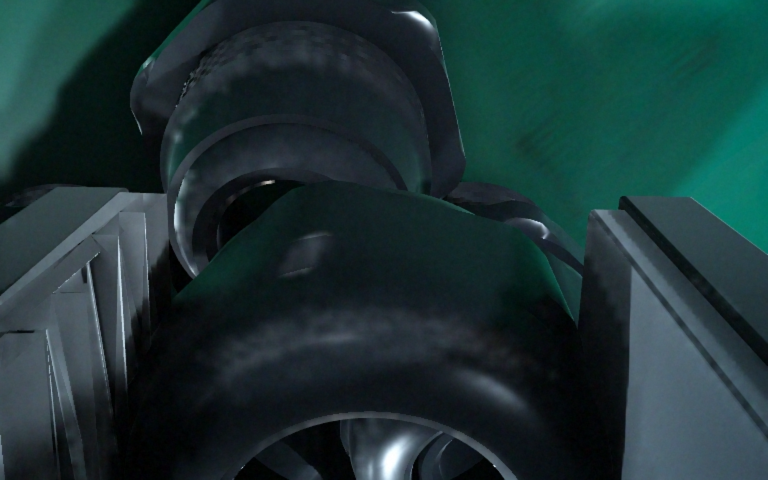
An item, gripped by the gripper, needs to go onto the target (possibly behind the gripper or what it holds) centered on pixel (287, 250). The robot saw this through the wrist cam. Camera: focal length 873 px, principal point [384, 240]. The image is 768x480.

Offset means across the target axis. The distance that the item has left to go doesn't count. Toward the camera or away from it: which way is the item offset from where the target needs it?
Away

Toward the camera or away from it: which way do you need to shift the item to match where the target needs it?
Toward

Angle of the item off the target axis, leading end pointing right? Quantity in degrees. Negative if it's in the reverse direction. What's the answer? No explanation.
1

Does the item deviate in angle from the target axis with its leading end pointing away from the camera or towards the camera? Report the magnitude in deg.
away, 11 degrees

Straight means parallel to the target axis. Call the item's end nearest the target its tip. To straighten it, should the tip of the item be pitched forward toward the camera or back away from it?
The tip should be pitched forward toward the camera.
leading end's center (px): [370, 362]
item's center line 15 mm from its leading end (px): [369, 455]
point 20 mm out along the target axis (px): [271, 382]
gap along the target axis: 9.8 mm
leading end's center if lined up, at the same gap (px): [280, 309]
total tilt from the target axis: 11 degrees
